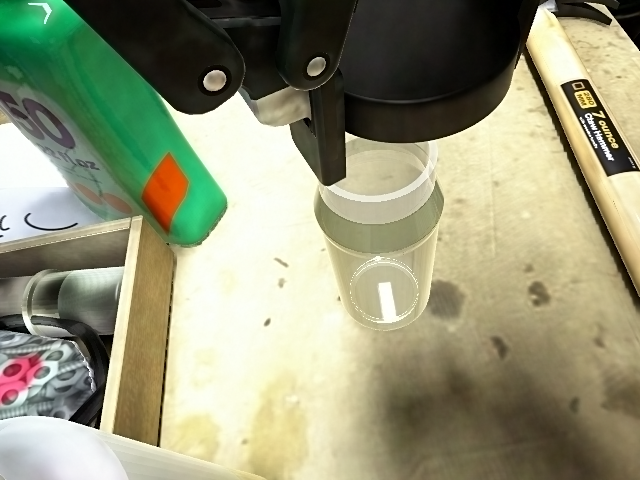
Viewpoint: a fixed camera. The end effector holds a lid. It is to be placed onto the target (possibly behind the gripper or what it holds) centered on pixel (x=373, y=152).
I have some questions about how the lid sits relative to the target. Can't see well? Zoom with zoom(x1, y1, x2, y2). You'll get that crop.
zoom(210, 0, 590, 380)
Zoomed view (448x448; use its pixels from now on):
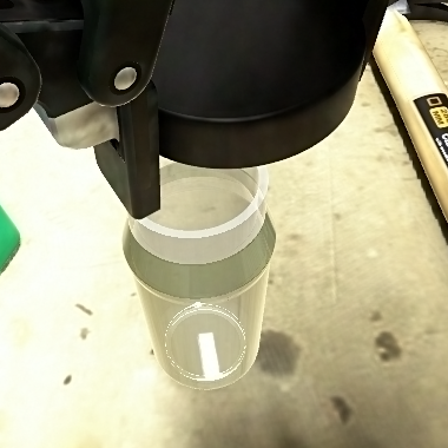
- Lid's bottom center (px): [232, 85]
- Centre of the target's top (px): [193, 179]
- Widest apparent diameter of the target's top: 149 px
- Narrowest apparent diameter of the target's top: 109 px
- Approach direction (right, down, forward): [0.15, 0.53, 0.83]
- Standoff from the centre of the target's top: 33.0 mm
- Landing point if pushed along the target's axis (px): [230, 189]
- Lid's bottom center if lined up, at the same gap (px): [185, 77]
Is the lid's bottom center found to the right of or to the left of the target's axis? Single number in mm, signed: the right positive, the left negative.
10.0
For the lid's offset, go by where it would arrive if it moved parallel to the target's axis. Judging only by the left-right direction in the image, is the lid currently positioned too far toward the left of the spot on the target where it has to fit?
No
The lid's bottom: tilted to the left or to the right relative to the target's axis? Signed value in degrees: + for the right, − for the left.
0
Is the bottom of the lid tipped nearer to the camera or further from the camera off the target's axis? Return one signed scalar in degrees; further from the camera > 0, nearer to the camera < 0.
0
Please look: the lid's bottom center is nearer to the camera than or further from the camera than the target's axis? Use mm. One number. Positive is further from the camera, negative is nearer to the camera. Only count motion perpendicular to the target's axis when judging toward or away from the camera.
-4.4
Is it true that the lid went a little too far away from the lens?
No
